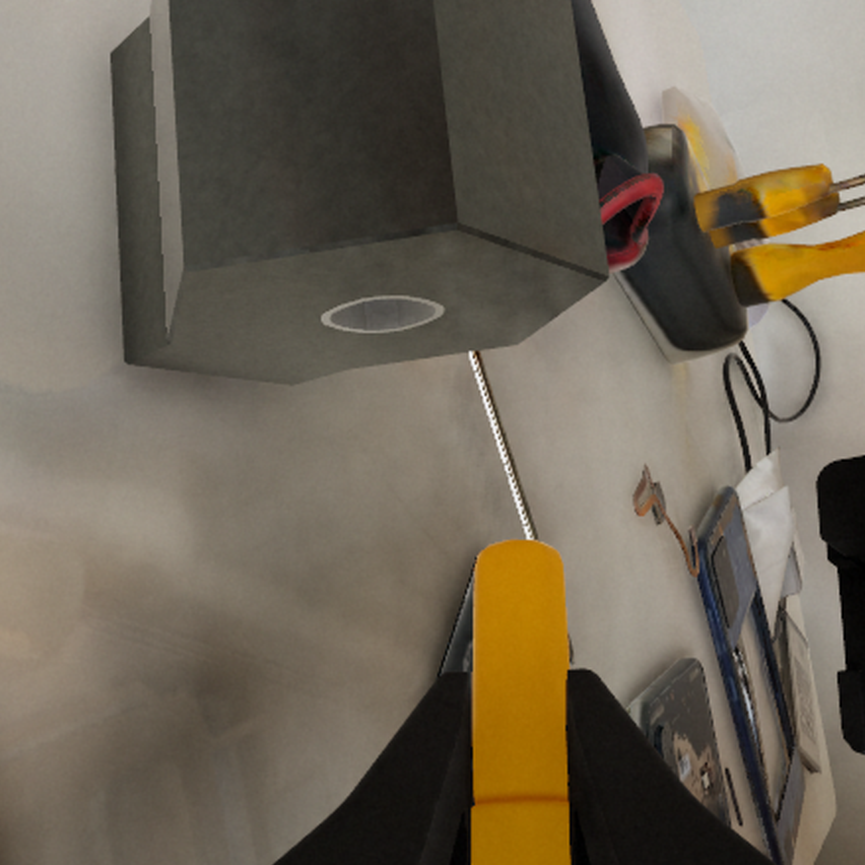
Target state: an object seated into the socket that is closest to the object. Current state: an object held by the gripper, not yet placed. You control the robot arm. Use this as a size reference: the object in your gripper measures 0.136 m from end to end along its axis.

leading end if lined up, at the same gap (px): (406, 561)
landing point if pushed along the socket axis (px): (490, 302)
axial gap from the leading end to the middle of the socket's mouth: 32.9 mm
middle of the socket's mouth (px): (383, 315)
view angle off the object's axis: 71°
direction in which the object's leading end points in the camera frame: [-0.02, -0.90, 0.44]
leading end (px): (518, 548)
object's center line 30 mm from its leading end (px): (523, 799)

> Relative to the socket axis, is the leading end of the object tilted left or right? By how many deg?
right, 6°

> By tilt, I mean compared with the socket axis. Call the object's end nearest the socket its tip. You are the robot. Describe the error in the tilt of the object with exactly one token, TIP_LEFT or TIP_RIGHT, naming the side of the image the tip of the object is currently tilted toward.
TIP_RIGHT
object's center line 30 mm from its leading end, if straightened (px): (547, 793)

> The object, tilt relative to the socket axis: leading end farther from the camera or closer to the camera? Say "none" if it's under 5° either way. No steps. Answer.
farther

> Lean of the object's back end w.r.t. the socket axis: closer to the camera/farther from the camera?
closer
